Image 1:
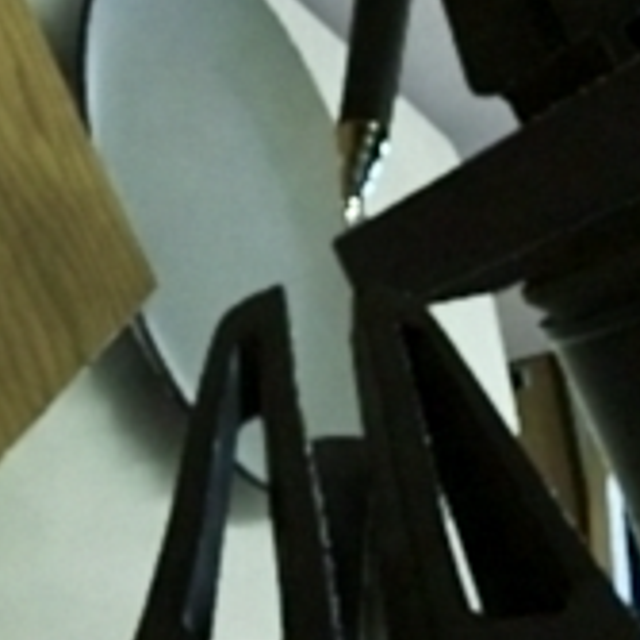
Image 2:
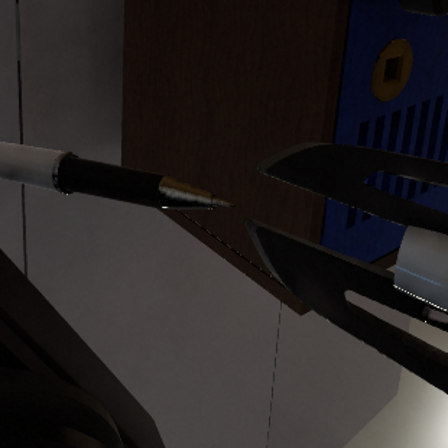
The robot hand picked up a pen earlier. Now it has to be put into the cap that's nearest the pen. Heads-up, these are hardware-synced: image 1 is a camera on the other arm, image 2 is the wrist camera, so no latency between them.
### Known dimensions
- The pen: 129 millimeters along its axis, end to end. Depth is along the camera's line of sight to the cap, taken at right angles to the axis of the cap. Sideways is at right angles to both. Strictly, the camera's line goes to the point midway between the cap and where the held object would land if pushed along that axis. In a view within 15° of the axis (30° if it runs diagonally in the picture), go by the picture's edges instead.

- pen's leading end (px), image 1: (347, 233)
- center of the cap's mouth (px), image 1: (333, 448)
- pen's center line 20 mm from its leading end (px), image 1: (370, 84)
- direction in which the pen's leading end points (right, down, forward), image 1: [-0.18, 0.88, -0.43]
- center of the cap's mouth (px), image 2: (404, 255)
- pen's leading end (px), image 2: (235, 205)
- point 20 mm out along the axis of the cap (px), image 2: (249, 195)
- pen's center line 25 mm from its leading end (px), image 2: (111, 181)
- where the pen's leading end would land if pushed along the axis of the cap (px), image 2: (405, 276)
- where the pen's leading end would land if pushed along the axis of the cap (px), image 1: (362, 436)

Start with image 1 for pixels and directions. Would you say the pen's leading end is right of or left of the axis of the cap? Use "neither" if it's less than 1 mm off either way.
right

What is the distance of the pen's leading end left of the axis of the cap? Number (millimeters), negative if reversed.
-3

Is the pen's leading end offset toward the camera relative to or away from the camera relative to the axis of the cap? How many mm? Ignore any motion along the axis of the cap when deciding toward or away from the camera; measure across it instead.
4 mm toward

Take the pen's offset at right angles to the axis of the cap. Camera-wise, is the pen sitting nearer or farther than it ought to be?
nearer

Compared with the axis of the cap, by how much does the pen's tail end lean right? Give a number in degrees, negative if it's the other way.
12

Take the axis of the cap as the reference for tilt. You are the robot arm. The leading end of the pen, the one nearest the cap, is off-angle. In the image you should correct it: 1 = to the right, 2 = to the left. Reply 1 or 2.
1

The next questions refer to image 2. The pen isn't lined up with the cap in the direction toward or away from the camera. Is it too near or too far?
Too far
